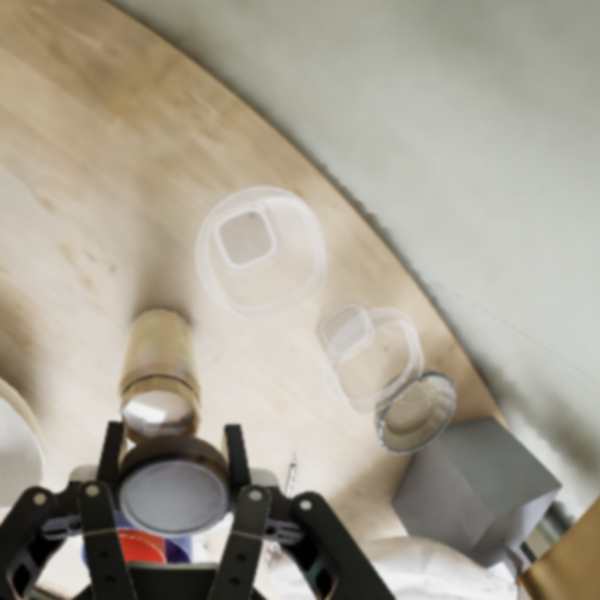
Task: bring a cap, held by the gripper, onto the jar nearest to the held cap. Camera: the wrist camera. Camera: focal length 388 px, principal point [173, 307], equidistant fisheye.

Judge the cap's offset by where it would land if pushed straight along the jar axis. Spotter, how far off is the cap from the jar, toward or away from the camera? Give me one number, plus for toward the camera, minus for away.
-3.0 mm
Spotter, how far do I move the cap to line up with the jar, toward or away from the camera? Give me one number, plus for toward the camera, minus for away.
+3.0 mm
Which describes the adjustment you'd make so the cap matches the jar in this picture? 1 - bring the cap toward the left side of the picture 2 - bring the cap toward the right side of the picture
1
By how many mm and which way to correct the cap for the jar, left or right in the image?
6.9 mm left
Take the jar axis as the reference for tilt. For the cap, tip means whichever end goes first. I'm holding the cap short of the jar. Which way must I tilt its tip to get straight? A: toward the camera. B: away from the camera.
A
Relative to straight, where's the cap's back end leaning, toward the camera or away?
It's leaning toward the camera.
